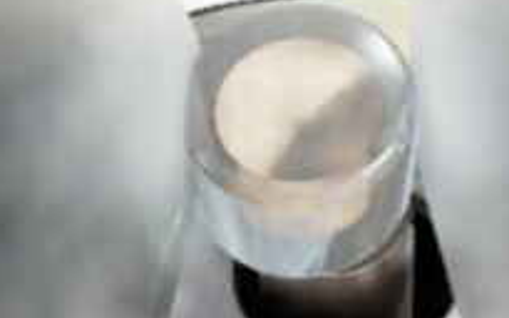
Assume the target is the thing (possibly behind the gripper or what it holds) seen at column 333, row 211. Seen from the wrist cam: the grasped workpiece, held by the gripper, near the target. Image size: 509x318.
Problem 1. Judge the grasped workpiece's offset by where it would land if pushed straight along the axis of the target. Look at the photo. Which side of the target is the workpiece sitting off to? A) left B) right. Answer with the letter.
A
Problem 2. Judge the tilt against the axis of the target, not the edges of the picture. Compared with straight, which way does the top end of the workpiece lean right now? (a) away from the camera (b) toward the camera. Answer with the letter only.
b
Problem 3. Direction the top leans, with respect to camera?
Toward the camera.
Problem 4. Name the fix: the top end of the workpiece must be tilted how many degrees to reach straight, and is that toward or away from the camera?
17.6 degrees away from the camera
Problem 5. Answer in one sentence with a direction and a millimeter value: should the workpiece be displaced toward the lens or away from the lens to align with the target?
It should be displaced 1.9 mm toward the lens.
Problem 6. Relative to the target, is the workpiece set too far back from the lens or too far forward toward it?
Too far back from the lens, 1.9 mm.
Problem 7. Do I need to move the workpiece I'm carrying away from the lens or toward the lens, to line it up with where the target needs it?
I need to move it toward the lens.
